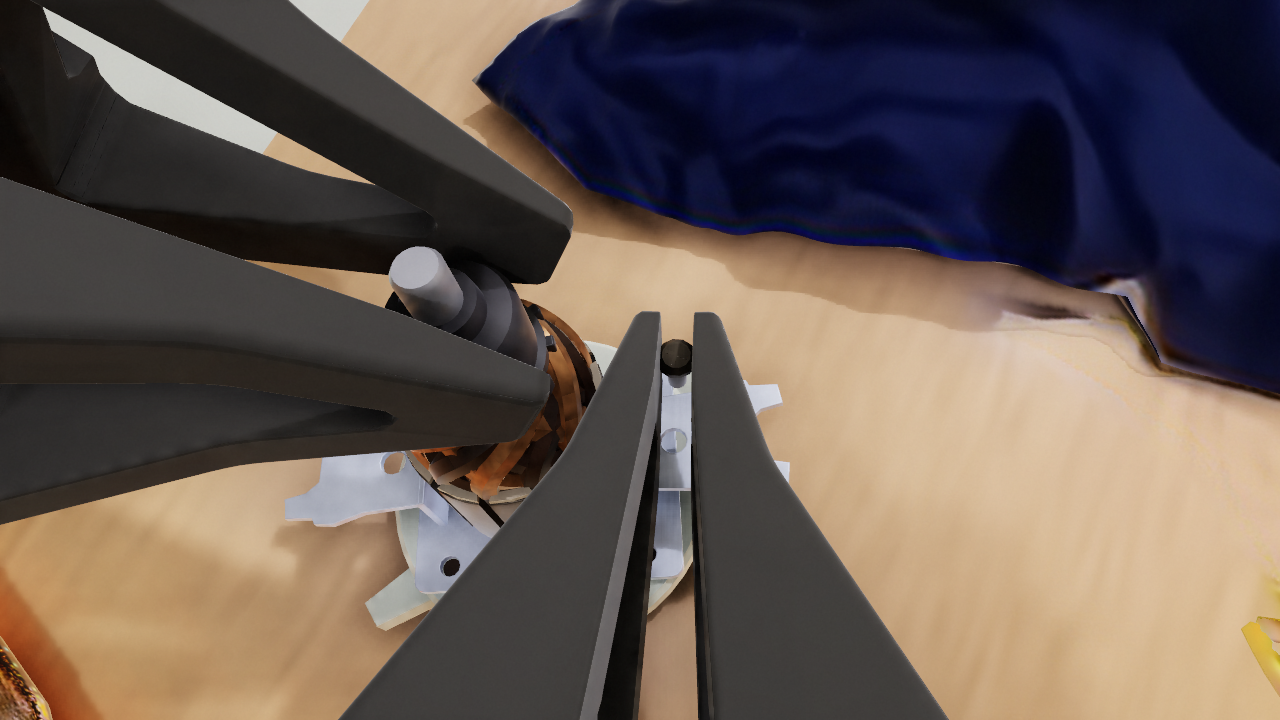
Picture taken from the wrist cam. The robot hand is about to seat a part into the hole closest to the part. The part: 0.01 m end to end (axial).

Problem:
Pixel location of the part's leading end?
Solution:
(677, 380)

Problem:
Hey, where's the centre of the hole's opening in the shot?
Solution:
(673, 440)

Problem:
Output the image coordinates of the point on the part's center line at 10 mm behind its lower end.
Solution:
(676, 354)

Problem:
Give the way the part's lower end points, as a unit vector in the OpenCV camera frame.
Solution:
[0.06, 0.38, 0.92]

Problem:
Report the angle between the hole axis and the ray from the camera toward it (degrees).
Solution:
21°

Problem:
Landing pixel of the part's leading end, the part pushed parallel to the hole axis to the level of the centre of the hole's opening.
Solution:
(683, 413)

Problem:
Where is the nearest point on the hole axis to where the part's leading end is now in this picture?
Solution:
(666, 409)

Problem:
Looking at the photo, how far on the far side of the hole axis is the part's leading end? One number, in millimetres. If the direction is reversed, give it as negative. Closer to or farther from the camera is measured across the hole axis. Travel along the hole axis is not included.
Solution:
+4.1

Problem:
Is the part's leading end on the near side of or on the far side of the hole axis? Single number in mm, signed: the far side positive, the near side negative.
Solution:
+4.1

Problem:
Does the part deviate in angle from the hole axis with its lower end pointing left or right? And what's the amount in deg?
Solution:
left, 3°

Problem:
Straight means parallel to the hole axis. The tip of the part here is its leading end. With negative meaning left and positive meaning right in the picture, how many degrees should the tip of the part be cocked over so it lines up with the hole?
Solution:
3°

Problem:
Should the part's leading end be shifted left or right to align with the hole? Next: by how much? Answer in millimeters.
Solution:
left, 2.4 mm

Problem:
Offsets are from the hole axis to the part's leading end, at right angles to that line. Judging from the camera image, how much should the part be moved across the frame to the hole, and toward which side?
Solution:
2.4 mm toward the left

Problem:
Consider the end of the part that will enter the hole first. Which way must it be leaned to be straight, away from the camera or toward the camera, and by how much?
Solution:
Toward the camera, 4°

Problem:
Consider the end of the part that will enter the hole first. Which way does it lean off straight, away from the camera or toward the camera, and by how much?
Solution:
Away from the camera, 4°
